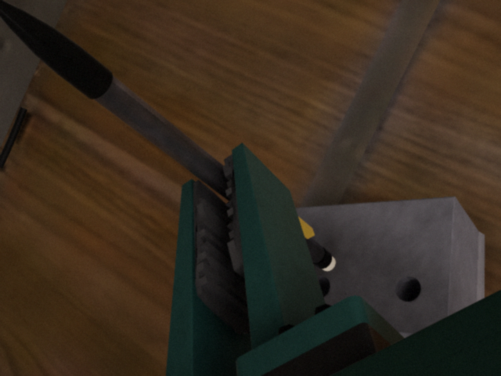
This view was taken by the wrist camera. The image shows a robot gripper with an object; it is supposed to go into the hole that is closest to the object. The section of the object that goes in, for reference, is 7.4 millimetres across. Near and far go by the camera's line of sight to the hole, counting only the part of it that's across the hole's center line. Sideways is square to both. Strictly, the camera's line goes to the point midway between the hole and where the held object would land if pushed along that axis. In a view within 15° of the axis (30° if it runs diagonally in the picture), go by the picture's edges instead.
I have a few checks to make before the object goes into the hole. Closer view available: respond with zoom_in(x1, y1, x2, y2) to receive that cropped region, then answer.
zoom_in(280, 220, 380, 320)
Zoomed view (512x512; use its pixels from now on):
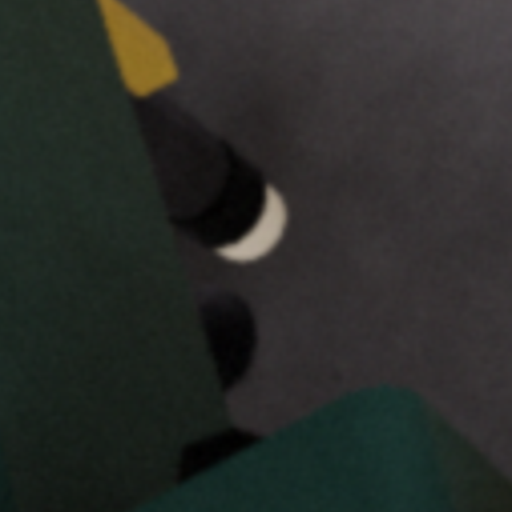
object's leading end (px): (252, 225)
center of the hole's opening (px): (201, 343)
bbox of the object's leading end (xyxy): [215, 187, 289, 264]
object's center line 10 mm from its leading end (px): (190, 177)
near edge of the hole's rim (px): (244, 374)
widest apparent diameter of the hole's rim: 121 px
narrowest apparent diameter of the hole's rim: 103 px
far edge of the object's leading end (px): (223, 206)
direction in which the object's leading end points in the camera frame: [0.55, 0.45, 0.71]
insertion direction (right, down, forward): [0.54, 0.43, 0.72]
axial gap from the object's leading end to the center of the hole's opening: 1 mm
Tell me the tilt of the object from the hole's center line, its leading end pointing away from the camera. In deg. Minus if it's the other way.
-1
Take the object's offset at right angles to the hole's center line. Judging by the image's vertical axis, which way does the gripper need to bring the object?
Down
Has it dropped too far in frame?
No
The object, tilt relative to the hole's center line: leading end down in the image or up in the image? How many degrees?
down, 1°
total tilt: 1°
